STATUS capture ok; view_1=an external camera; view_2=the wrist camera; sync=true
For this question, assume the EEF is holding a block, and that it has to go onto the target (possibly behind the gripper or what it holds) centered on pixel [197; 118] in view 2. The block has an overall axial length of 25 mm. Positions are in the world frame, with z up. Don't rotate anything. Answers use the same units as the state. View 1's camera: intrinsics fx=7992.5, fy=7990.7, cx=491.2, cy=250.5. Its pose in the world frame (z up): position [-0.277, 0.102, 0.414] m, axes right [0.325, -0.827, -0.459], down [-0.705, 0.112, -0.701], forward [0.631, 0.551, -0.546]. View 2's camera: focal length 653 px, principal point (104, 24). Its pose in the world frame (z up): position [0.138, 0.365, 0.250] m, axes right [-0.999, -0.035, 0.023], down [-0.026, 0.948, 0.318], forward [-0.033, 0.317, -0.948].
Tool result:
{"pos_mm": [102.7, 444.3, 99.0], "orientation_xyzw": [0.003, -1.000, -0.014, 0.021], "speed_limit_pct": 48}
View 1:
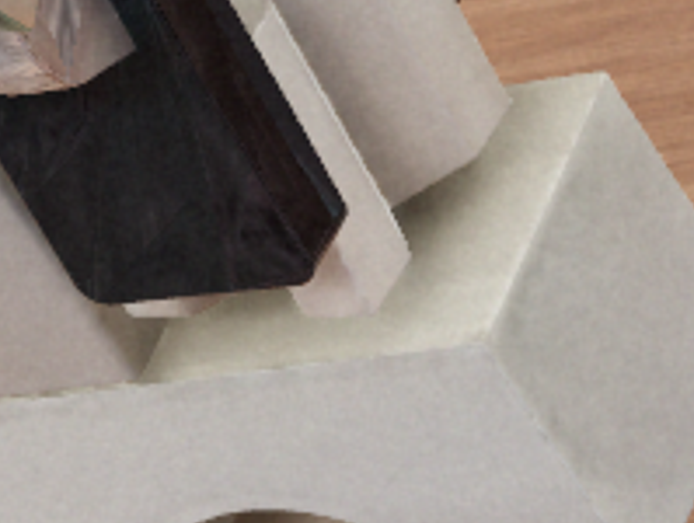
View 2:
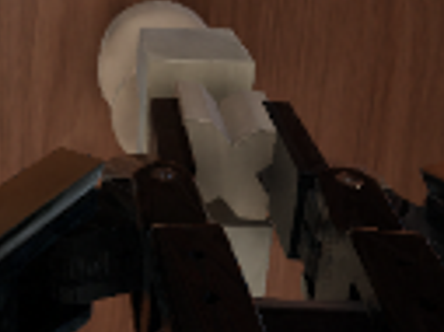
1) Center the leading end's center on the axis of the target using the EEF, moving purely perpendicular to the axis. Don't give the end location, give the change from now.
[2.9, 0.3, 0.0]
